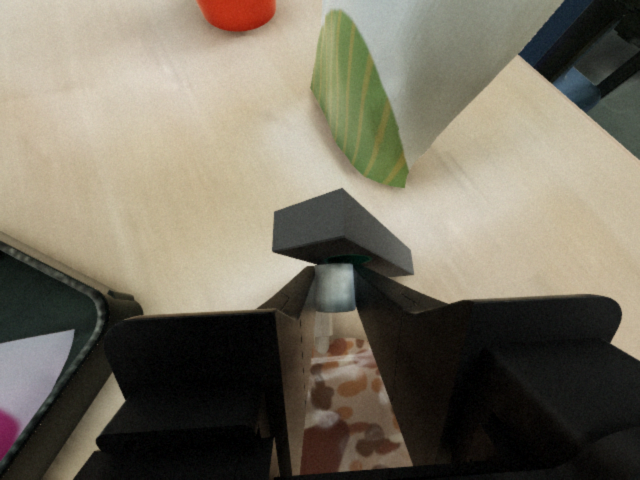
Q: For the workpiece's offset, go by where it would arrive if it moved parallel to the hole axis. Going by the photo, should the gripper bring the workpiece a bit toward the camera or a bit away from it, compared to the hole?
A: A bit toward the camera, 3.9 mm.
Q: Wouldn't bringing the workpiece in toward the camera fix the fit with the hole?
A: Yes
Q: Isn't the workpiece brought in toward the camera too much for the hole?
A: No
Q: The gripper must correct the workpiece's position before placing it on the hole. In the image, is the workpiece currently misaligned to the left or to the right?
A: To the left
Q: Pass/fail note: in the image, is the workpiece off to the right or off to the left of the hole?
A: Off to the left
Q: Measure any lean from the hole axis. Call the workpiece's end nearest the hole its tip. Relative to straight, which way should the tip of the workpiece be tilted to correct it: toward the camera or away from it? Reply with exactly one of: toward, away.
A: away
